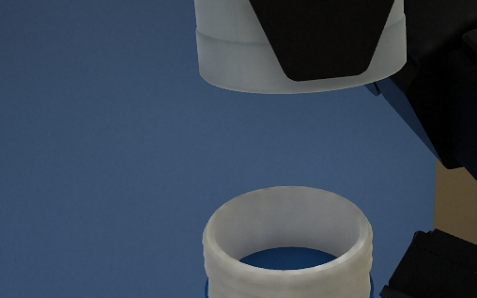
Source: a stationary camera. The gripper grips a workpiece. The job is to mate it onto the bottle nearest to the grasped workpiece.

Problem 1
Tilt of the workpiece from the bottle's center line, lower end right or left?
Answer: Right
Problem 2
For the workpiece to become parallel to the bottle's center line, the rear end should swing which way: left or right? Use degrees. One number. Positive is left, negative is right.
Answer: -2.0
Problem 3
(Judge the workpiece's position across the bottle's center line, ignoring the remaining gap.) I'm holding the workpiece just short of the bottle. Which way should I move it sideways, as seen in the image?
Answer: Left.
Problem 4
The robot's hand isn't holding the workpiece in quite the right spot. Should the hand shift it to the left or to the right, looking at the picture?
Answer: It should shift it to the left.
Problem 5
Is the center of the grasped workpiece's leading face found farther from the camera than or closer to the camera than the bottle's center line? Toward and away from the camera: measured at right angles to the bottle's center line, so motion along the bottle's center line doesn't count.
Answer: Farther
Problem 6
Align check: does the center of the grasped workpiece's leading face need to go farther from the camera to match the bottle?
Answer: No
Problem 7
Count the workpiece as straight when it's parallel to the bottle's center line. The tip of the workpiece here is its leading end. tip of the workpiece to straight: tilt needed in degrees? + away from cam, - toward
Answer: +10.4°
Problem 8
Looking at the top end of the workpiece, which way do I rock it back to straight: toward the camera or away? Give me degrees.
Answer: Toward the camera, 10.4°
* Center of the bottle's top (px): (287, 227)
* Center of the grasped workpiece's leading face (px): (302, 66)
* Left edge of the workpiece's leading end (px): (200, 73)
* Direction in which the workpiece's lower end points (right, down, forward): [0.07, 0.94, 0.32]
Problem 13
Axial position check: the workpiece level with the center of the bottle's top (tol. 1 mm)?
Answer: No
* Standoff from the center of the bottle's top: 32.1 mm
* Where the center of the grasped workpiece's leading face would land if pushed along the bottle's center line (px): (305, 204)
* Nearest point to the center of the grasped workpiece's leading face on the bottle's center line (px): (282, 86)
